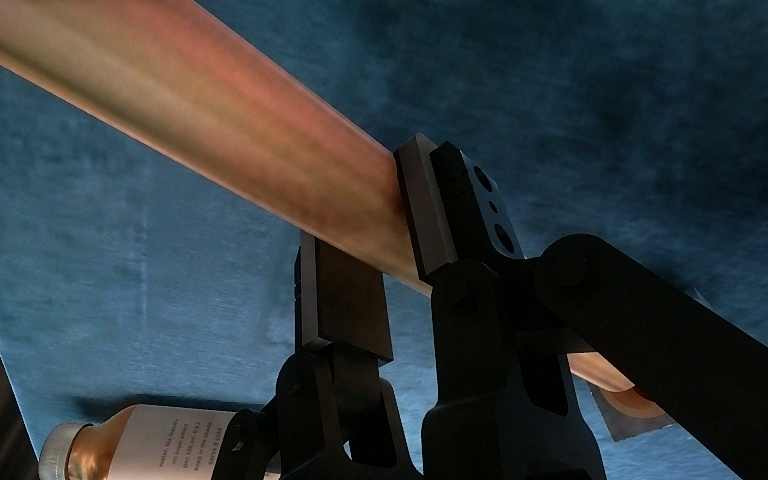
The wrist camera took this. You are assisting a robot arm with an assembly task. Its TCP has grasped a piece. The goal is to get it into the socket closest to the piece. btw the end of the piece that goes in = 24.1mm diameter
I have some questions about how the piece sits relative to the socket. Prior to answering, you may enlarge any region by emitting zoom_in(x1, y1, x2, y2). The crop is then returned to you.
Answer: zoom_in(530, 280, 730, 480)
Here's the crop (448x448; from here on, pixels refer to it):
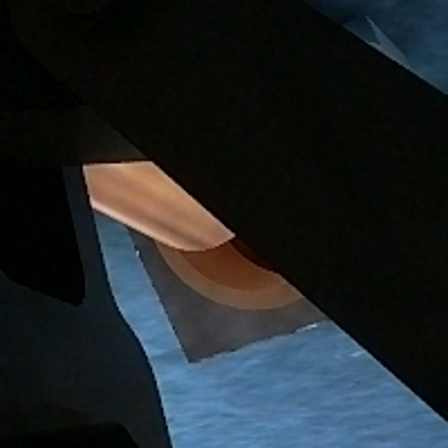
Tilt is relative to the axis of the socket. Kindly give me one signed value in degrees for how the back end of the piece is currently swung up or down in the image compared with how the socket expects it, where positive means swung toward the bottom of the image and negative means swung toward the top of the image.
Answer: -16°
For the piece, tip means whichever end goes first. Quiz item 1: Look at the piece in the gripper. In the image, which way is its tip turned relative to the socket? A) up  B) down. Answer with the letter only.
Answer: B
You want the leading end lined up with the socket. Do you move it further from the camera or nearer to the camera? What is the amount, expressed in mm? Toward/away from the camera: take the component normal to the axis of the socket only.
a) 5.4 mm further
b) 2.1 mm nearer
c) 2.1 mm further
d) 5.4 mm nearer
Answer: d
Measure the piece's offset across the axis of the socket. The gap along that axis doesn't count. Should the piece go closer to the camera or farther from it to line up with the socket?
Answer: Closer
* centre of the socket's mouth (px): (238, 215)
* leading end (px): (191, 188)
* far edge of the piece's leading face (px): (130, 197)
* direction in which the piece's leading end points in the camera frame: [0.66, 0.40, 0.63]
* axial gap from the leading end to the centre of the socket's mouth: 5.0 mm
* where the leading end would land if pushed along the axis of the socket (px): (200, 187)
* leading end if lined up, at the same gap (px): (230, 217)
